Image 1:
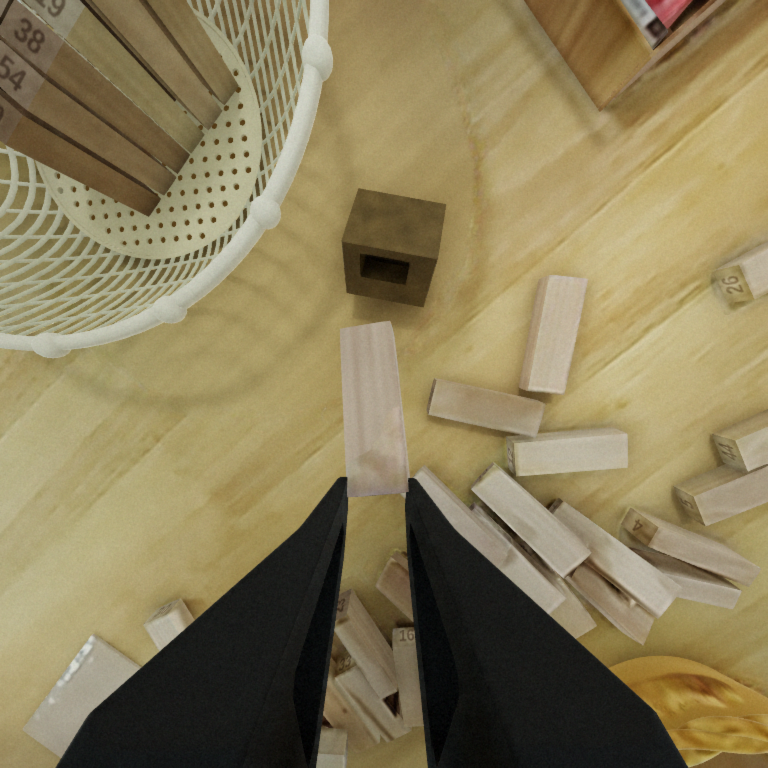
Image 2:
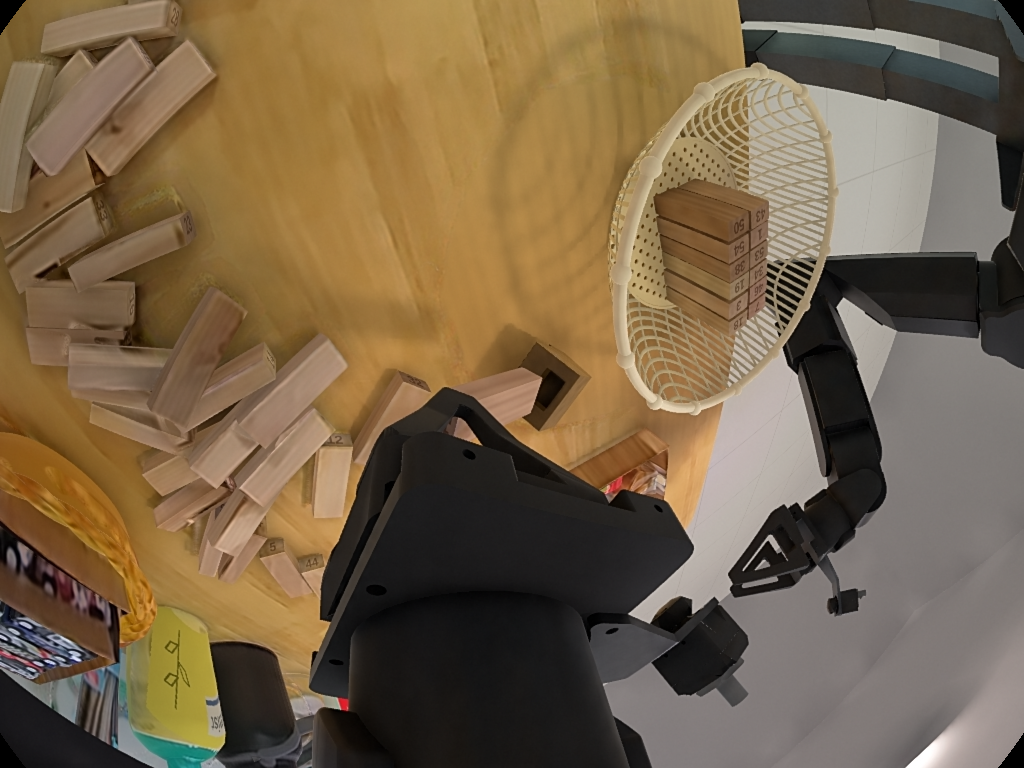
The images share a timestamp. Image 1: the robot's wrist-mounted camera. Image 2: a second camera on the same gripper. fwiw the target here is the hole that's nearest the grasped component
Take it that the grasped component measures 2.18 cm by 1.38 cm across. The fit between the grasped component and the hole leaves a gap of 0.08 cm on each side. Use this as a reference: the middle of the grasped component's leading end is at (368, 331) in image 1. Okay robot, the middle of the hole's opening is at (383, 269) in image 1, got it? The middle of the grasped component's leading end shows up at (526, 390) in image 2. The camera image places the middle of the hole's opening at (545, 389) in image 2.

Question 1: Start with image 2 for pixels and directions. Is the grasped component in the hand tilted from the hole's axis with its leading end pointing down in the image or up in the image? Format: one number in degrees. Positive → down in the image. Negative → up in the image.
-10
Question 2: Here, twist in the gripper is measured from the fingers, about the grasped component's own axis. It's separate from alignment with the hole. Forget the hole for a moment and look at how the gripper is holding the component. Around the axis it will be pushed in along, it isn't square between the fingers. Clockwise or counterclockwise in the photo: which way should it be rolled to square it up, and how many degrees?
clockwise, 11 degrees
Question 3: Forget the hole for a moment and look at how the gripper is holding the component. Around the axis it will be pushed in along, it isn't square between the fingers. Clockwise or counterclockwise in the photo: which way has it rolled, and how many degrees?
counterclockwise, 11 degrees
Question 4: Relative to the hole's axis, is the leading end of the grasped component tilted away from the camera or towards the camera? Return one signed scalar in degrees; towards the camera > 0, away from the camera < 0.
12
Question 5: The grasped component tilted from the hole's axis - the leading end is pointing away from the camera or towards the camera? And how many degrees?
12° towards
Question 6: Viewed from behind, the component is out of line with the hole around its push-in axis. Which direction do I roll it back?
Clockwise
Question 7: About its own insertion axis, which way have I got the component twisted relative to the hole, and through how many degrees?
Counterclockwise, through 12 degrees.
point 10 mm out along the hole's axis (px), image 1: (379, 286)
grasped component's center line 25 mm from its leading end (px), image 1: (372, 386)
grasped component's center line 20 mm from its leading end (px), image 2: (505, 397)
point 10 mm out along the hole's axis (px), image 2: (540, 389)
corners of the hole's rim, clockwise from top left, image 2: (547, 367), (566, 382), (543, 412), (525, 396)
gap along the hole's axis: 0.035 m
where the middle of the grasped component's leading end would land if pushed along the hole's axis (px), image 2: (546, 389)
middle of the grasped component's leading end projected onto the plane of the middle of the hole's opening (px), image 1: (383, 269)
